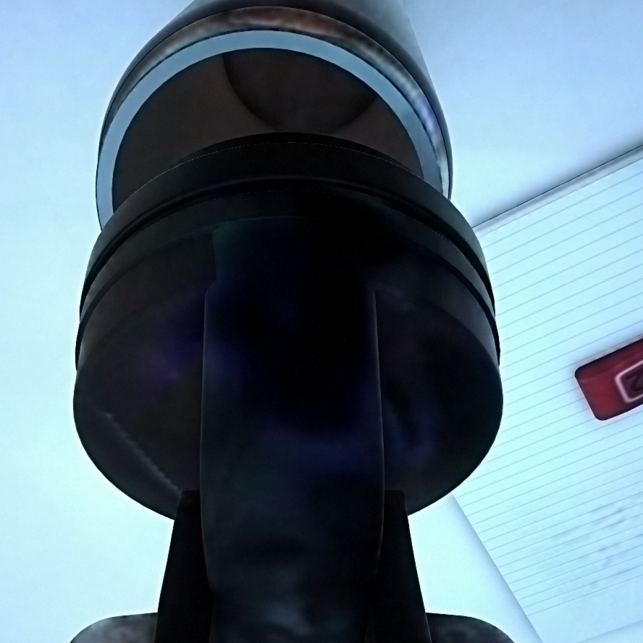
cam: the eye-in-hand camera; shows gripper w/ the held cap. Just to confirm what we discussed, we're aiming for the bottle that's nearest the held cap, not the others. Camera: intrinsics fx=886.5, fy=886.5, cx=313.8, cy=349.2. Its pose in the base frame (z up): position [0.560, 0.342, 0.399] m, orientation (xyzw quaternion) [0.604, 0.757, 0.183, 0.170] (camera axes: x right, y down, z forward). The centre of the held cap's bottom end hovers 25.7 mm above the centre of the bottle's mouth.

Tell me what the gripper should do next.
Swing the held cap's back end 7.1° left and 18.1° towards the camera, pivoting on its leading end. Move the held cap 6.8 mm left and 3.9 mm towards the camera. Then slide it straight in.
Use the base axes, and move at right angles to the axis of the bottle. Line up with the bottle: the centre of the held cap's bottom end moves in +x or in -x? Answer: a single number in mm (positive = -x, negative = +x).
3.8
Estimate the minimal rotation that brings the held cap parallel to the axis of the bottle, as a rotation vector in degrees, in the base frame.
[8, -18, 0]
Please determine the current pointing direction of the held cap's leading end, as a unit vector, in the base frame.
[-0.31, -0.13, -0.94]
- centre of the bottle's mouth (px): (268,210)
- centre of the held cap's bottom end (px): (288,280)
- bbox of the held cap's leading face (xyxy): [112, 132, 461, 390]
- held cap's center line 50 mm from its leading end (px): (290,492)
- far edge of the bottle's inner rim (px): (243,346)
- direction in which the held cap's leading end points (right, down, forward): [-0.03, -0.74, 0.67]
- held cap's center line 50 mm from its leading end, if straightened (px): (267,417)
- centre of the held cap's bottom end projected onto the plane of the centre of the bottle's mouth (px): (295,232)
